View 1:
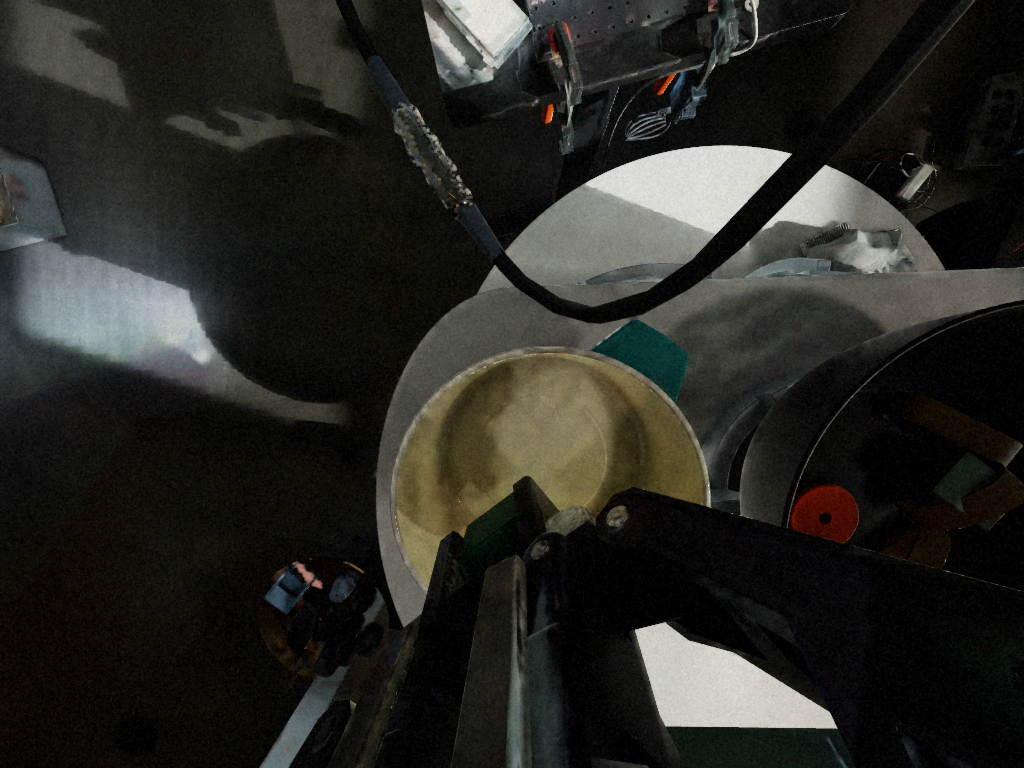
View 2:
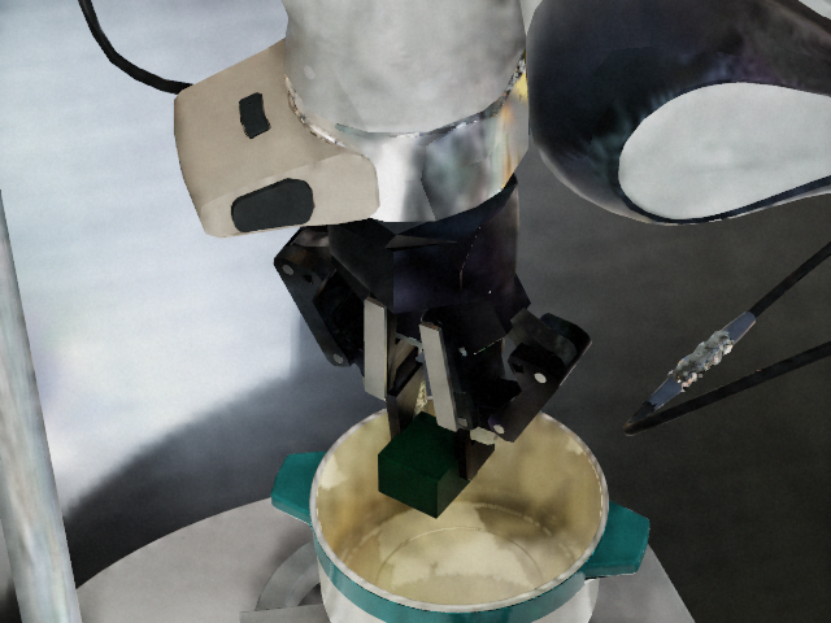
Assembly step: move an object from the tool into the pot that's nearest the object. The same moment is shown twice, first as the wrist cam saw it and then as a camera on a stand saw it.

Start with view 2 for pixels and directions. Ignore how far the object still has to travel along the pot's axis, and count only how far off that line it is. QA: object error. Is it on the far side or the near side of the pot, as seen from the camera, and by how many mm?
Far side, 6.1 mm
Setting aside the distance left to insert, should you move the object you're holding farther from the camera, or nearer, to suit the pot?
Nearer
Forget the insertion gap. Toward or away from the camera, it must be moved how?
Toward the camera
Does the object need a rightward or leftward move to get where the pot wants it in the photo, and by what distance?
Rightward, 13.0 mm
